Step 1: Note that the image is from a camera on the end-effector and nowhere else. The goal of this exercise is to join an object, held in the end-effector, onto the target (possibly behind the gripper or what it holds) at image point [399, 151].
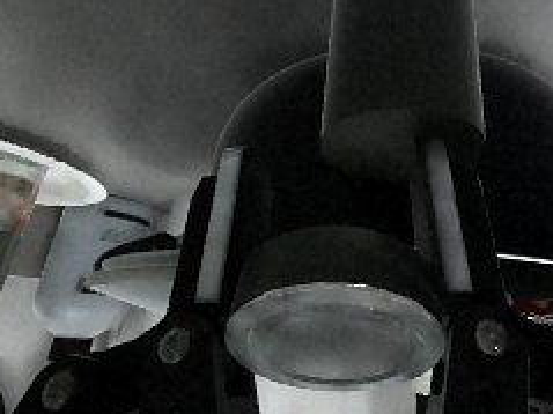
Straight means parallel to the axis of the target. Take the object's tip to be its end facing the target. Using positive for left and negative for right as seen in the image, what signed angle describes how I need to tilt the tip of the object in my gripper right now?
-3°
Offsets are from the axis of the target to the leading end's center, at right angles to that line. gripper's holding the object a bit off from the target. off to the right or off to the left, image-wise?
to the left
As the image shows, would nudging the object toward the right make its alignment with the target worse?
No
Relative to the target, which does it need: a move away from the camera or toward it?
away
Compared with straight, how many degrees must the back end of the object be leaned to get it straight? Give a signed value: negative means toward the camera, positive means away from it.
+28°
